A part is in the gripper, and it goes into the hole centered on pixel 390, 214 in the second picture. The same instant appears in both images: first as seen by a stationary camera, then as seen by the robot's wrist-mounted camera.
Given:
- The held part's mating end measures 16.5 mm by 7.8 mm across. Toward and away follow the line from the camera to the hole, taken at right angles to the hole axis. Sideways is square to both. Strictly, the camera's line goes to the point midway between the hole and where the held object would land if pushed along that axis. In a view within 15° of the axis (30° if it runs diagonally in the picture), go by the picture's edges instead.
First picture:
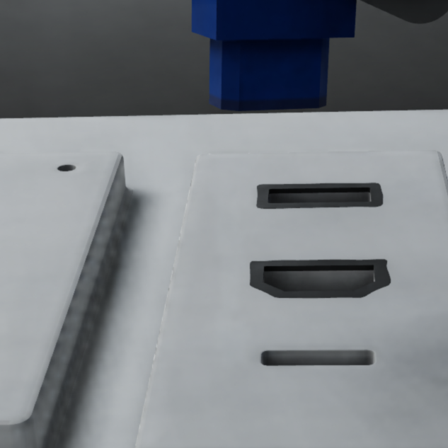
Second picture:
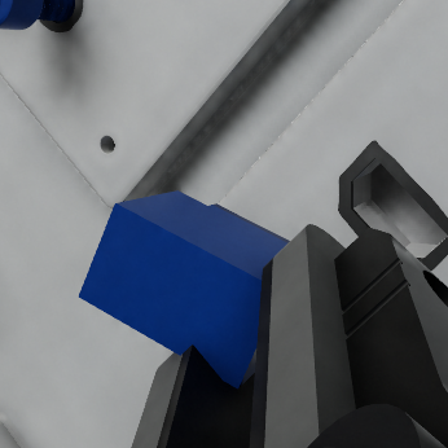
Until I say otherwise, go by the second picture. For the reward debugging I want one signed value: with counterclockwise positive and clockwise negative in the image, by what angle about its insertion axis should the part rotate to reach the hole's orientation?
-22.1°

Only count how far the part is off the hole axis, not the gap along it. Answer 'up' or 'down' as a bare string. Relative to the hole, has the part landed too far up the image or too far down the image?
up

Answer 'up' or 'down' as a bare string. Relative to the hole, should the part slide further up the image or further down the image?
down

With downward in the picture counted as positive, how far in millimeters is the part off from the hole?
-5.4 mm

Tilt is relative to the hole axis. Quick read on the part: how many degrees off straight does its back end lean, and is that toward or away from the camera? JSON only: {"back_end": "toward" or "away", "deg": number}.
{"back_end": "toward", "deg": 9.4}

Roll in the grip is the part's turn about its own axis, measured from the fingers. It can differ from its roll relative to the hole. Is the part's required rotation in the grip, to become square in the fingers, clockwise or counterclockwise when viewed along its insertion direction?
Clockwise

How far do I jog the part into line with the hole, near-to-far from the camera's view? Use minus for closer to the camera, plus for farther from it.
-8.9 mm

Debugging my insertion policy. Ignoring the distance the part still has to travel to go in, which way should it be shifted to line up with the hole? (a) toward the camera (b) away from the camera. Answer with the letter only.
a
